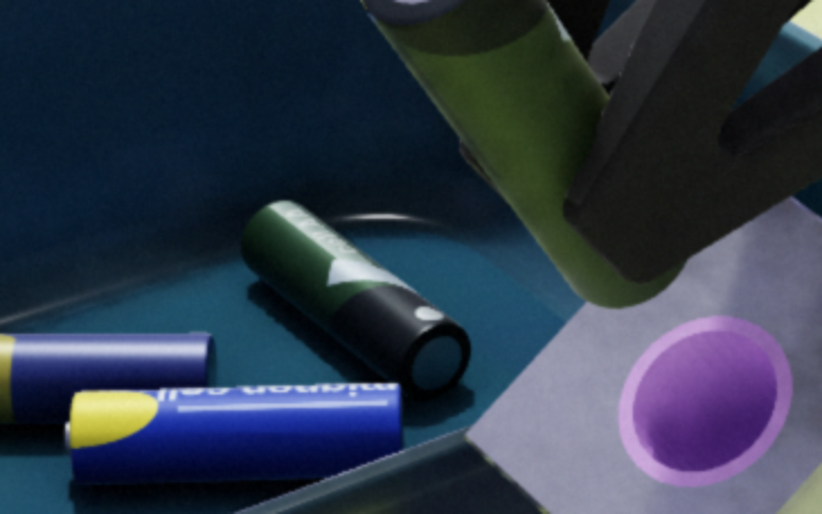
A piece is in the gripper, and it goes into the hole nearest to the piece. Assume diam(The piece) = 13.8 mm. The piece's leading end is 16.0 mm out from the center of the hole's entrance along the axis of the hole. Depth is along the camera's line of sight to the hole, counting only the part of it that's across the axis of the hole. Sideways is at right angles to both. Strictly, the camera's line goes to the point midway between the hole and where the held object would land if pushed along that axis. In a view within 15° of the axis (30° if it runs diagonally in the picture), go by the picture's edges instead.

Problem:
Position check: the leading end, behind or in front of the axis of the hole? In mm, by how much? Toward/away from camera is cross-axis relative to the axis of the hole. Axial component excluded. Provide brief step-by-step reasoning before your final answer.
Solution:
Leading end at [635, 260], hole at [704, 400]
Gap along the axis ≈ 16.0 mm
Pushed straight in, it lands at [694, 330]
Its miss has a component of 59.5 px away from the viewer
Scale that way ≈ 7.82 px/mm
Offset = 59.5 / 7.82 = 7.6 mm
So: Behind, 7.6 mm
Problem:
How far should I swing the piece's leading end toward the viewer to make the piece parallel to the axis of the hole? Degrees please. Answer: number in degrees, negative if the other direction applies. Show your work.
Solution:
If it were straight, the piece would be seen about 37° from end-on
It's seen about 40° from end-on
Its tail end leans 40 - 37 = 3° away from the viewer, so its leading end points toward the viewer
So: -3
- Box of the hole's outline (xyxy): [632, 330, 776, 471]
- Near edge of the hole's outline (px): [746, 450]
